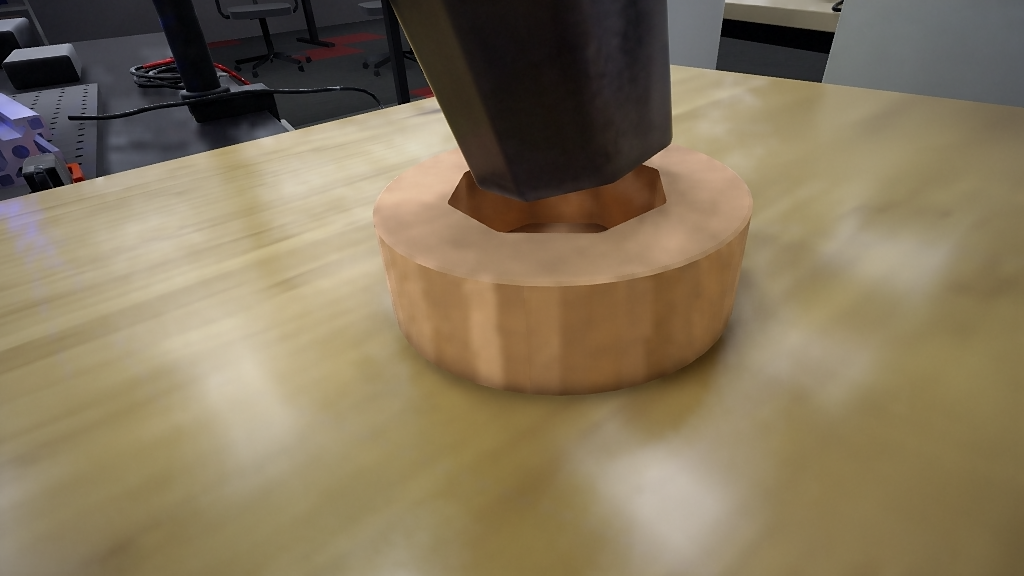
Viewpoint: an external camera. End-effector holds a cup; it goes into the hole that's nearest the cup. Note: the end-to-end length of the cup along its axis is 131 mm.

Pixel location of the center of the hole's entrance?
(556, 185)

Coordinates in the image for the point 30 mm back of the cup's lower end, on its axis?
(542, 35)

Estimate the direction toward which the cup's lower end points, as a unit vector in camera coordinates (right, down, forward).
[0.29, 0.78, 0.55]

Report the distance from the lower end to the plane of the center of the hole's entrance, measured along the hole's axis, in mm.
7.8 mm

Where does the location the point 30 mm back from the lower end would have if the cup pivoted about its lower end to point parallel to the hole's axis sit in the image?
(572, 28)

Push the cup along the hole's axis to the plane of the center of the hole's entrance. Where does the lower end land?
(572, 181)

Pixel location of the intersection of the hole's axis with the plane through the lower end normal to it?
(555, 157)

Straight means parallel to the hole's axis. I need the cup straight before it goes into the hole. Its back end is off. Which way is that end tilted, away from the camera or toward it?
Toward the camera.

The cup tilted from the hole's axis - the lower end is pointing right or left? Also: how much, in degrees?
right, 13 deg

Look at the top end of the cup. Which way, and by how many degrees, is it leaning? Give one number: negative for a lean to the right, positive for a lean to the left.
+13°

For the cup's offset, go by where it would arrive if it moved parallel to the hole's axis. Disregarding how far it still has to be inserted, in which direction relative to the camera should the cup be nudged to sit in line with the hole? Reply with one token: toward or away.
toward

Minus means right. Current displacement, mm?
-4.4 mm

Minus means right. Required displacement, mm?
4.4 mm

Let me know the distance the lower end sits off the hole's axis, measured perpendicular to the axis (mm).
5.3 mm
